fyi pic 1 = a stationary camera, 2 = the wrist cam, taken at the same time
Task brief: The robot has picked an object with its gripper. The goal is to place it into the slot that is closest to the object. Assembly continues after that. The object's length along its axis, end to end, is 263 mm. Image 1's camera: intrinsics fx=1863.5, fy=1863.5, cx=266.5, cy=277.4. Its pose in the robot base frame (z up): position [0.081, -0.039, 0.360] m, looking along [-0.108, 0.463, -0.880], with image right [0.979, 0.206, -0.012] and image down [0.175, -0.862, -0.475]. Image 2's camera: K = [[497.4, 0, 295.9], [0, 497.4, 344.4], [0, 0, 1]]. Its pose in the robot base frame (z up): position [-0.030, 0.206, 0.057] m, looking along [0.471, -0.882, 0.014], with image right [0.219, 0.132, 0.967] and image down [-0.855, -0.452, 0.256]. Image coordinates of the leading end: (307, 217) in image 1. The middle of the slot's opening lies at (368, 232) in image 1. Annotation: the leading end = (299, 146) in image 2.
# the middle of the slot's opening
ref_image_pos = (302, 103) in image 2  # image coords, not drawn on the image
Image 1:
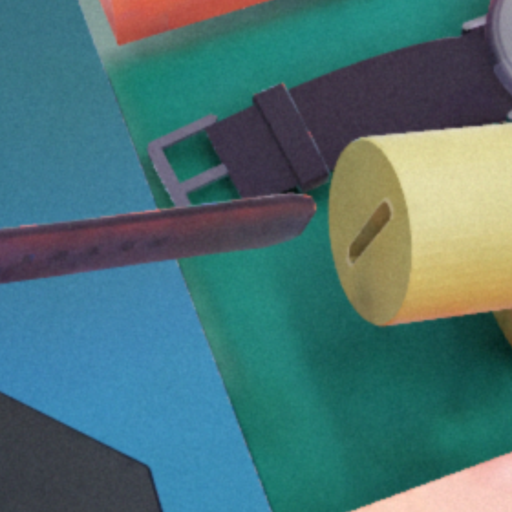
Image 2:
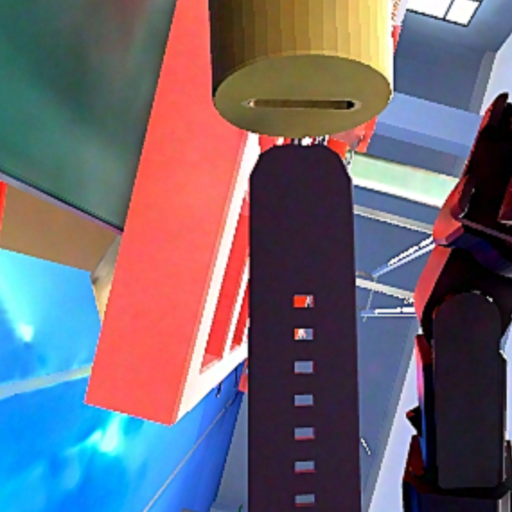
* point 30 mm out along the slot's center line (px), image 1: (224, 249)
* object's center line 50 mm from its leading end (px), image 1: (56, 239)
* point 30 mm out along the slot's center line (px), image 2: (308, 250)
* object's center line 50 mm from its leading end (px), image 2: (308, 403)
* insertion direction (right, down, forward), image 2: [-0.04, -1.00, -0.02]
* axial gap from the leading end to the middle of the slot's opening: 10.7 mm
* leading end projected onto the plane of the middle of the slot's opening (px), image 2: (297, 90)
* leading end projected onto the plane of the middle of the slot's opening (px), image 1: (357, 212)

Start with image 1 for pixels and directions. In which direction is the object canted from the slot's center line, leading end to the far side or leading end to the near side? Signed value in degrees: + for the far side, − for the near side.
-1

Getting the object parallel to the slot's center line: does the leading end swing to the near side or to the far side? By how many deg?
far side, 1 degree

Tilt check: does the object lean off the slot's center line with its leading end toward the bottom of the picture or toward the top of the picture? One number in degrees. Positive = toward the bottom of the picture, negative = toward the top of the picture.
1

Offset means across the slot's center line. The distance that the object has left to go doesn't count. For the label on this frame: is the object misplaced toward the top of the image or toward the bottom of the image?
Top

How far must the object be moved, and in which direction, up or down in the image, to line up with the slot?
4.2 mm down

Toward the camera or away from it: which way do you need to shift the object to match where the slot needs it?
Toward

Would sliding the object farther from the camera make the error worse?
Yes
